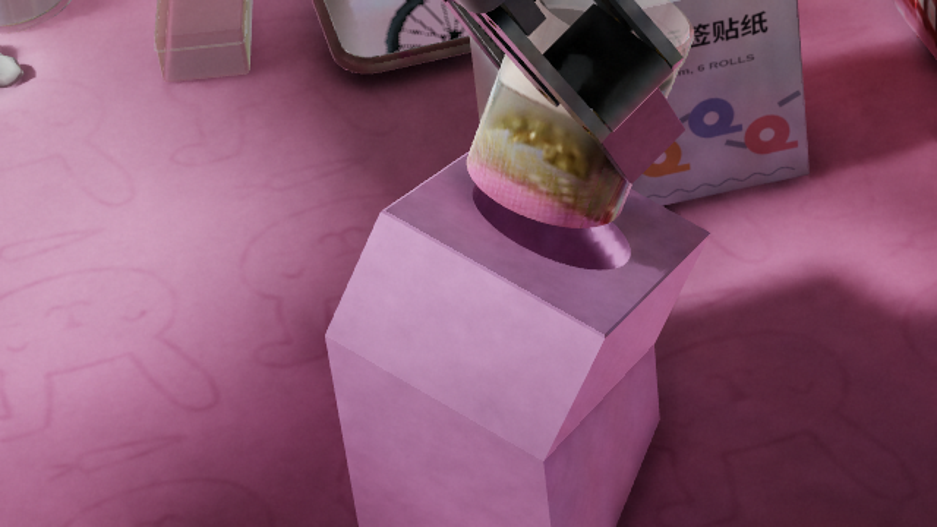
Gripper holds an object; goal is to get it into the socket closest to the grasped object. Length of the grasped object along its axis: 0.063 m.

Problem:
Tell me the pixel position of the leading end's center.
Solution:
[544, 185]

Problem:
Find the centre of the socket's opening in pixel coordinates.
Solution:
[551, 222]

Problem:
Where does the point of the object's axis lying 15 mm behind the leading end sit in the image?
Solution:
[559, 143]

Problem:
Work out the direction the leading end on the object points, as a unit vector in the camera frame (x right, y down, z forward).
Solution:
[-0.31, 0.83, 0.46]

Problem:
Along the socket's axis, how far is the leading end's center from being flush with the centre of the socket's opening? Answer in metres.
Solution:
0.007 m

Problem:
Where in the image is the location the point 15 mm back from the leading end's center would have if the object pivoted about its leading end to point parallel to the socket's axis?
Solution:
[563, 144]

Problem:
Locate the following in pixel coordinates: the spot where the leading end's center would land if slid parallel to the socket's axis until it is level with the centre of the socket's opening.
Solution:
[534, 205]

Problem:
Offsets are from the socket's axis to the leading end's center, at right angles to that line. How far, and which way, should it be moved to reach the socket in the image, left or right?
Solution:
7 mm right

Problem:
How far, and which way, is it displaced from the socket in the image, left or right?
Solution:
7 mm left

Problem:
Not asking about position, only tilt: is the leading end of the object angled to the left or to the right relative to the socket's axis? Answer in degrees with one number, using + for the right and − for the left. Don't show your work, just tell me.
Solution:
+4

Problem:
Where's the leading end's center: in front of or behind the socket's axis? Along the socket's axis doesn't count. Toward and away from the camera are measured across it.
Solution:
behind

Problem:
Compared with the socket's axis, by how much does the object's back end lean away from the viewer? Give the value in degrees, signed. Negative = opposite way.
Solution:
-4

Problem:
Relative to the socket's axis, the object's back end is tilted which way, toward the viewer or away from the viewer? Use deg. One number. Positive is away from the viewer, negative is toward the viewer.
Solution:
-4
